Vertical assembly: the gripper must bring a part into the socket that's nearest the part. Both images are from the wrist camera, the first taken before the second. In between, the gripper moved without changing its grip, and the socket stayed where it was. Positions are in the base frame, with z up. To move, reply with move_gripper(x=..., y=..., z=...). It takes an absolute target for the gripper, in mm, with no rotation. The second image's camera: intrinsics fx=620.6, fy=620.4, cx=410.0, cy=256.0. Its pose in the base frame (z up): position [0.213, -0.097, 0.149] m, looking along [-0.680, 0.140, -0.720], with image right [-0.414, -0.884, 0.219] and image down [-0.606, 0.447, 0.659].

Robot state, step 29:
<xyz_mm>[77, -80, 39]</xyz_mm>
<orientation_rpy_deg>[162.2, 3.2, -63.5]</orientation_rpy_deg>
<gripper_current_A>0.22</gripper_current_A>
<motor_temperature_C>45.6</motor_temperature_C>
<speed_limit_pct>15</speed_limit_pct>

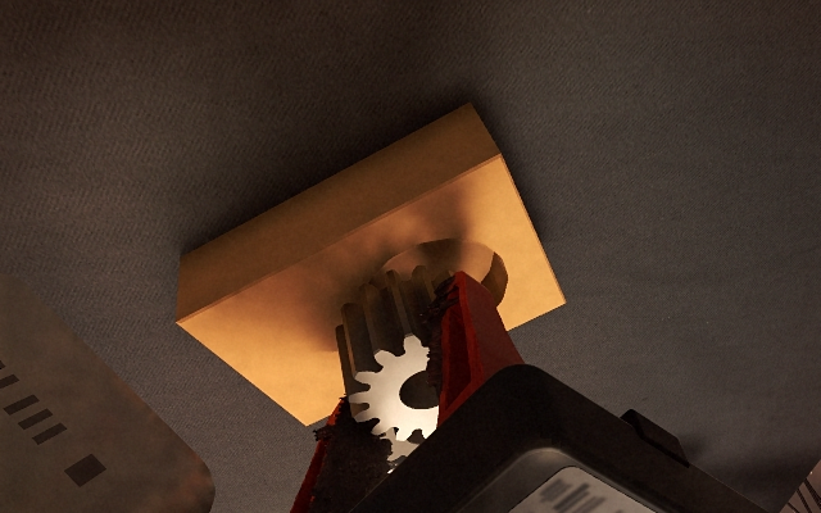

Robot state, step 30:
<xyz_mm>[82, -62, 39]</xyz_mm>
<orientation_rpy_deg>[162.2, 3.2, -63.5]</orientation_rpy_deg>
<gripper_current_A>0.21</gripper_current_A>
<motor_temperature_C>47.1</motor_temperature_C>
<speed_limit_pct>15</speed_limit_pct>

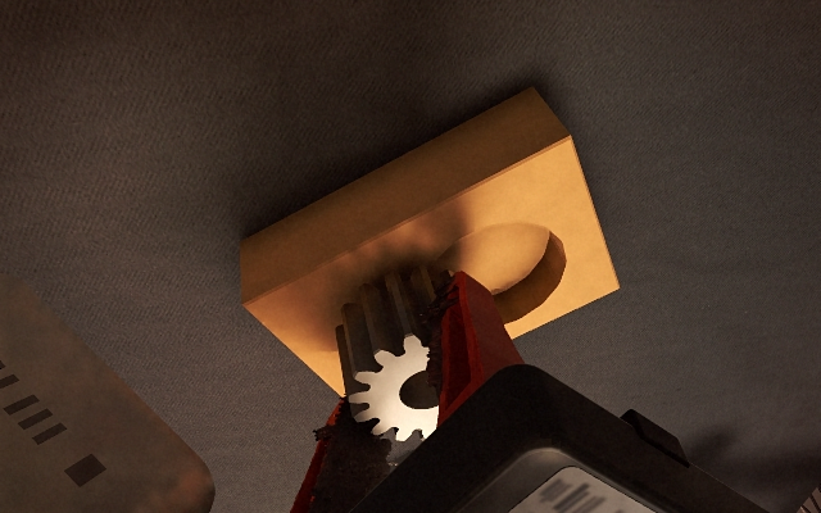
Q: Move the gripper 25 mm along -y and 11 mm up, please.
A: move_gripper(x=82, y=-87, z=50)
